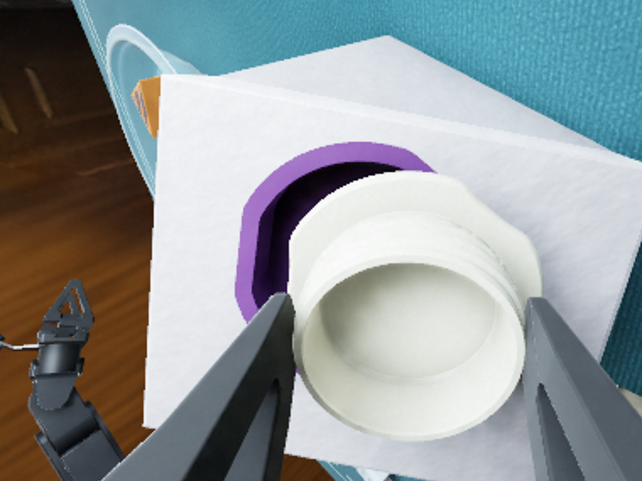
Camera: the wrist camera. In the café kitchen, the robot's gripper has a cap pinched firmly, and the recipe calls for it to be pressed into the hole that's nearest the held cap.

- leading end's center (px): (409, 292)
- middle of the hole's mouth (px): (363, 276)
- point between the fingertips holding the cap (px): (408, 312)
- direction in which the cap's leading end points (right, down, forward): [0.03, -0.35, 0.94]
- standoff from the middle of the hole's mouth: 16 mm
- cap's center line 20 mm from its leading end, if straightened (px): (407, 338)
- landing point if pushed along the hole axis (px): (411, 266)
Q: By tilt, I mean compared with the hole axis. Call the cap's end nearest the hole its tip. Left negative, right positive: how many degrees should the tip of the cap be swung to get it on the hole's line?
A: 2°
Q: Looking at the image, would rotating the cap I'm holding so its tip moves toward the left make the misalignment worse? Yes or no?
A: Yes
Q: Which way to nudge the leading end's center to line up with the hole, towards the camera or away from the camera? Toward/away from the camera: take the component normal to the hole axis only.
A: away
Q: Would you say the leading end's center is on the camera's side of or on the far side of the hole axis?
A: camera's side
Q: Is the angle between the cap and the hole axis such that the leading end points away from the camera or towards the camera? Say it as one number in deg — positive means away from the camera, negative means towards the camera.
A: -7
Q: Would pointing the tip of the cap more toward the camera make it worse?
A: Yes
